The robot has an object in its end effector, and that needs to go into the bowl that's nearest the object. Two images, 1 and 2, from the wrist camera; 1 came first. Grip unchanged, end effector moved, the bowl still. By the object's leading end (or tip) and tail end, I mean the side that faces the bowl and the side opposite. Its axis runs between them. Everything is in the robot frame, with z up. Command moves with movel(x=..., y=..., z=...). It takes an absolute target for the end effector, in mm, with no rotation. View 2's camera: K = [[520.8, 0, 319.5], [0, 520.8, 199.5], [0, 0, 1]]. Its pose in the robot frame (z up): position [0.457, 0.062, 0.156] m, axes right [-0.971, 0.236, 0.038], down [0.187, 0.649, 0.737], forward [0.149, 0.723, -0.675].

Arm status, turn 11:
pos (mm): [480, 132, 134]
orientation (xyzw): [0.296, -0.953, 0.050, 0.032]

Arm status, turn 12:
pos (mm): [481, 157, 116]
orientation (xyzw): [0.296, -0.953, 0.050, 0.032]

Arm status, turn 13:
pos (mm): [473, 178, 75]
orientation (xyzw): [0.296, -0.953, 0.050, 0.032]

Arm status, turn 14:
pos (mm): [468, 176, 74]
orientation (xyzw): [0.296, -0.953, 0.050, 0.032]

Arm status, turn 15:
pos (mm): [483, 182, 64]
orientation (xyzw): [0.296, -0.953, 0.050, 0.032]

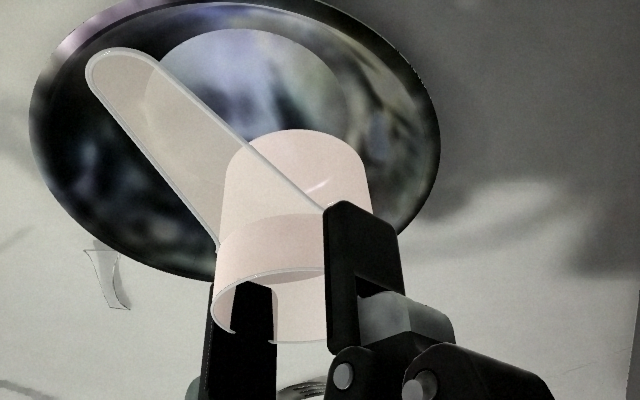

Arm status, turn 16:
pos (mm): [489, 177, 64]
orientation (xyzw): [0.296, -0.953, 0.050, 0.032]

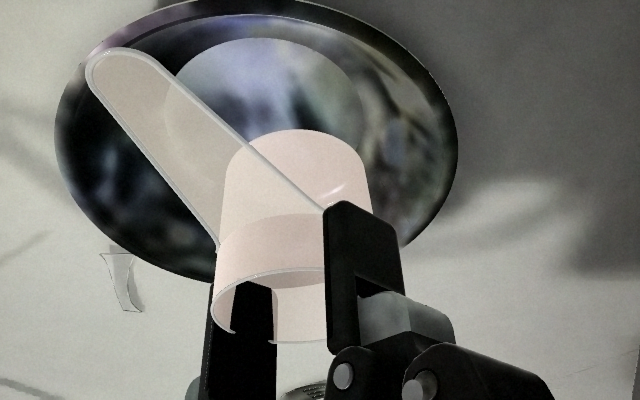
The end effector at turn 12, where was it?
[481, 157, 116]
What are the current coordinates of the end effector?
[489, 177, 64]
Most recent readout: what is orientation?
[0.296, -0.953, 0.050, 0.032]
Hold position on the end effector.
movel(x=489, y=177, z=64)
